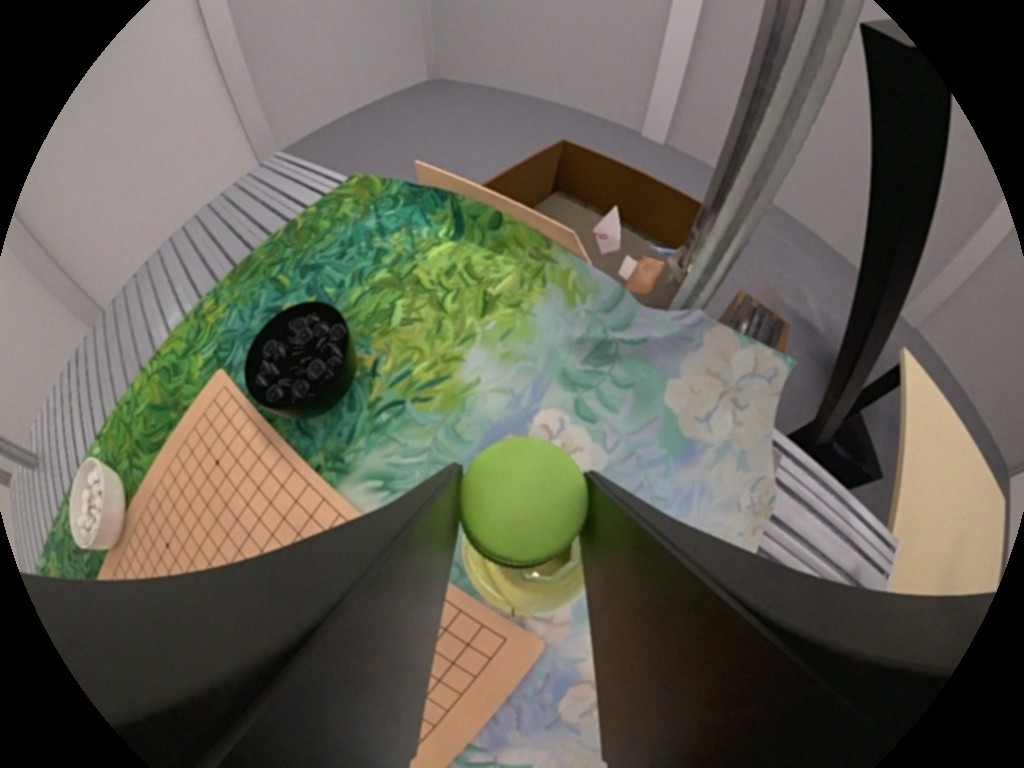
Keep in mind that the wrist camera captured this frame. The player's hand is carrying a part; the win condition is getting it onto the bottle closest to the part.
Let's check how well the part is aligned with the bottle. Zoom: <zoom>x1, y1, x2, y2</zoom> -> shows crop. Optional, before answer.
<zoom>380, 390, 650, 660</zoom>
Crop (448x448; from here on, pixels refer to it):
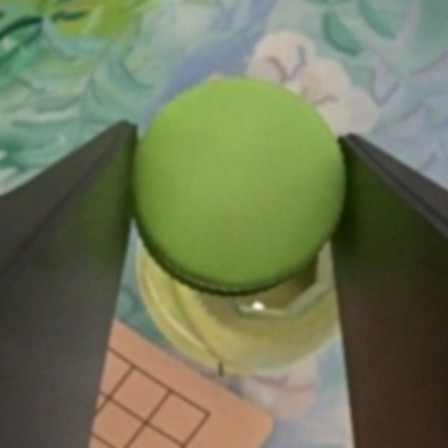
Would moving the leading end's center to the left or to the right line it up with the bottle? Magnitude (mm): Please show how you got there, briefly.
Leading end at [232, 197], bottle at [274, 257]
Gap along the axis ≈ 16.5 mm
Pushed straight on, it lands at [228, 207]
Its miss has a component of 45.5 px to the left
Scale that way ≈ 5.29 px/mm
Offset = 45.5 / 5.29 = 8.6 mm
Final answer: right, 8.6 mm
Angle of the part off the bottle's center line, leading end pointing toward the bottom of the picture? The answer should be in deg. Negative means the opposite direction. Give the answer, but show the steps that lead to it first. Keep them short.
Leading end at [232, 197]
10 mm back along its center line: [236, 189]
If it were straight, that would be at [234, 190]
The difference has a component of 0.8 px toward the top of the picture
At about 6.59 px/mm, that's 0.8 / 6.59 = 0.1 mm
Its tail end leans asin(0.1 / 10) = 1° that way, so its leading end points toward the bottom of the picture
Final answer: 1
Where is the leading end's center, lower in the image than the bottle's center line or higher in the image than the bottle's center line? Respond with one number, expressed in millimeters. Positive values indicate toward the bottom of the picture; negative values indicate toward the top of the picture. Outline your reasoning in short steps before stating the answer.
Leading end at [232, 197], bottle at [274, 257]
Gap along the axis ≈ 16.5 mm
Pushed straight on, it lands at [228, 207]
Its miss has a component of 50.7 px toward the top of the picture
Scale that way ≈ 5.15 px/mm
Offset = 50.7 / 5.15 = 9.8 mm
Final answer: -9.8
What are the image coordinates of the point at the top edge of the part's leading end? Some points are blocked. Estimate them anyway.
[231, 101]
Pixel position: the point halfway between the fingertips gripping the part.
[229, 147]
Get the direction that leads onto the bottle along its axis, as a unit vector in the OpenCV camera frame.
[-0.01, 0.44, 0.90]
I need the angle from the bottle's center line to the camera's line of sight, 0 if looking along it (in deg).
6°
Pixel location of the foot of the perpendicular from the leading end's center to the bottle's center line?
[285, 255]
